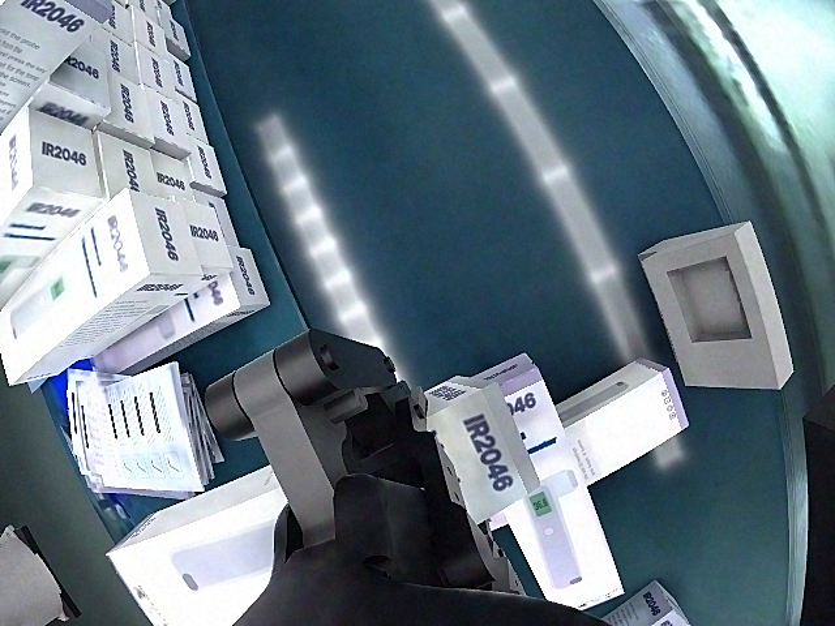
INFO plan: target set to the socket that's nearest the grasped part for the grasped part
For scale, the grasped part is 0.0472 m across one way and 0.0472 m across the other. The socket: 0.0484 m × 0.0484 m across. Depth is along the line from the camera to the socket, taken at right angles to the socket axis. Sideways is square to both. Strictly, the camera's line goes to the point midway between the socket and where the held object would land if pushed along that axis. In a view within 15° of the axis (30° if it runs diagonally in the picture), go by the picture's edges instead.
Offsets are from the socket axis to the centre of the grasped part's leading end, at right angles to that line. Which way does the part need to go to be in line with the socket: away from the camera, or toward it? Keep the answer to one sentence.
It needs to go toward the camera.

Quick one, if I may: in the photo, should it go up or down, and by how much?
Down, 8.6 mm
